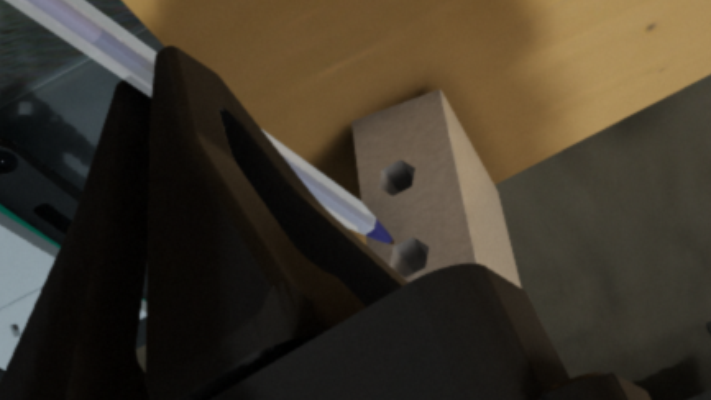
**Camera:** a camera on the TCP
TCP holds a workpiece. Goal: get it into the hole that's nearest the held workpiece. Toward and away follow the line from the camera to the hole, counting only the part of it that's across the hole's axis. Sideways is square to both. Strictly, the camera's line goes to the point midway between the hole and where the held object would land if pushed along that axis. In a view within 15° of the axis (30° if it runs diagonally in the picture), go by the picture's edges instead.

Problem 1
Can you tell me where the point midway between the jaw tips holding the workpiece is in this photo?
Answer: (167, 77)
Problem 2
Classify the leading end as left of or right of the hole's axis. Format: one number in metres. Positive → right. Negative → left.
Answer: -0.001
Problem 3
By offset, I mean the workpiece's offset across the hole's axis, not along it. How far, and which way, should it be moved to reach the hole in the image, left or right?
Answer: 1 mm right
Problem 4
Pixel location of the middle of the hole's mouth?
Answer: (409, 257)
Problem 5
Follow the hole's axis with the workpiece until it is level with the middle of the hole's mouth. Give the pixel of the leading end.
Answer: (399, 250)
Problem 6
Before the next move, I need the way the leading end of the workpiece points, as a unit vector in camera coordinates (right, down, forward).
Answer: [0.53, 0.41, 0.74]
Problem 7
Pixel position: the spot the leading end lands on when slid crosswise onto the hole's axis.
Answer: (402, 249)
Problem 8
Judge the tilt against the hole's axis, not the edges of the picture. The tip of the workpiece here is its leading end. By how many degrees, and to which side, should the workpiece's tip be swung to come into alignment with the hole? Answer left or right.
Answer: 10 degrees, left
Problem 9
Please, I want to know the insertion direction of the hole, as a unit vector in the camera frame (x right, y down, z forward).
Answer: [0.40, 0.53, 0.75]
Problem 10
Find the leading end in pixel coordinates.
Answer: (393, 242)
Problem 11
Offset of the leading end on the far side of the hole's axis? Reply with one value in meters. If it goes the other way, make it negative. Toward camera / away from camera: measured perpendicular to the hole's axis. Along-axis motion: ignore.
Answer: 0.004
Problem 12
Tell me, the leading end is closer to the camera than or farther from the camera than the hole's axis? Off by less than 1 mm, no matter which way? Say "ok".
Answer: farther
